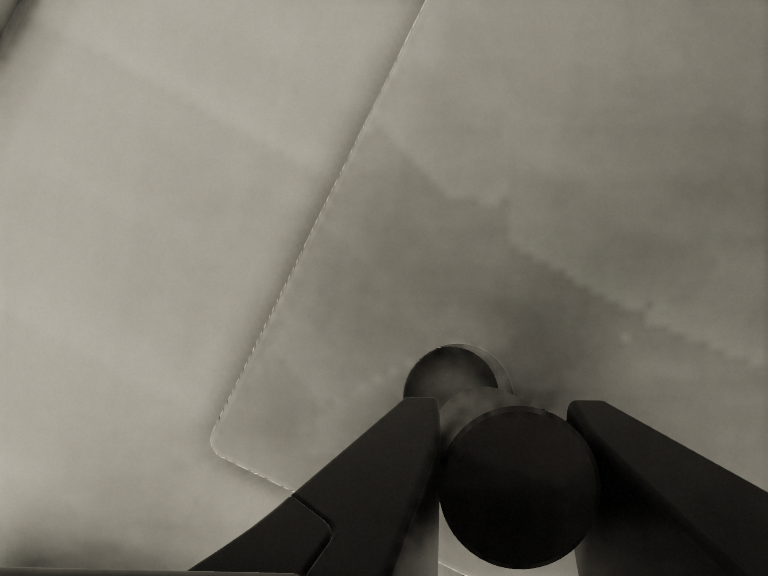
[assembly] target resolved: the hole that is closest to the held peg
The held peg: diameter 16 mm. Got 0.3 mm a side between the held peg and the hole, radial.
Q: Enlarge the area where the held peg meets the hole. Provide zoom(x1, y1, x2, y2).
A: zoom(310, 246, 640, 576)
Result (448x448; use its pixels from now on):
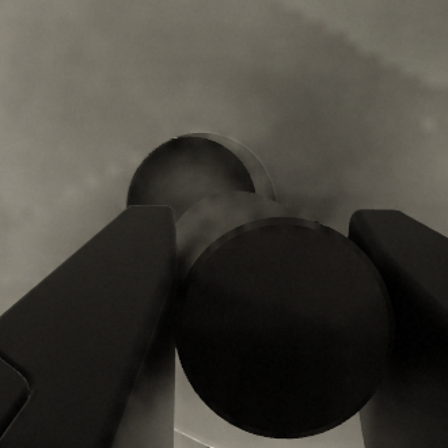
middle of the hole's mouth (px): [201, 207]
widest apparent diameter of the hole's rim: 149 px
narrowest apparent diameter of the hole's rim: 146 px
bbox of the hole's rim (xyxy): [127, 133, 274, 282]
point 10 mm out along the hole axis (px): [212, 211]
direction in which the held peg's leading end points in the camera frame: [0.04, 0.07, 1.00]
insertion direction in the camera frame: [-0.03, 0.09, 1.00]
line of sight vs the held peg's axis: 7°
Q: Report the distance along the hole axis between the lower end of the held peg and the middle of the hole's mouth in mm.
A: Can't tell exactly when looking along the axis: about 0 to 7 mm. A side view would settle it.
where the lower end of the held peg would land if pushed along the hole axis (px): [234, 261]
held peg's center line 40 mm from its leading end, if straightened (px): [305, 302]
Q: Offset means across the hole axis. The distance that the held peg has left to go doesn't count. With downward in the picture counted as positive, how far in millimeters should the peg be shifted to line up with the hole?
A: -6.0 mm
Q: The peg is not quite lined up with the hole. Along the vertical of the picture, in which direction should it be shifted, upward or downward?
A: Upward
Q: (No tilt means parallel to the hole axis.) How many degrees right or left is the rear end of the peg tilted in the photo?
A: 4° left.
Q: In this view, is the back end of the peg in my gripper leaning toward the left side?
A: Yes
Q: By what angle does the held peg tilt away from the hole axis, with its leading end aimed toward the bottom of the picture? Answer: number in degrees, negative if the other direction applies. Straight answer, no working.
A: -1
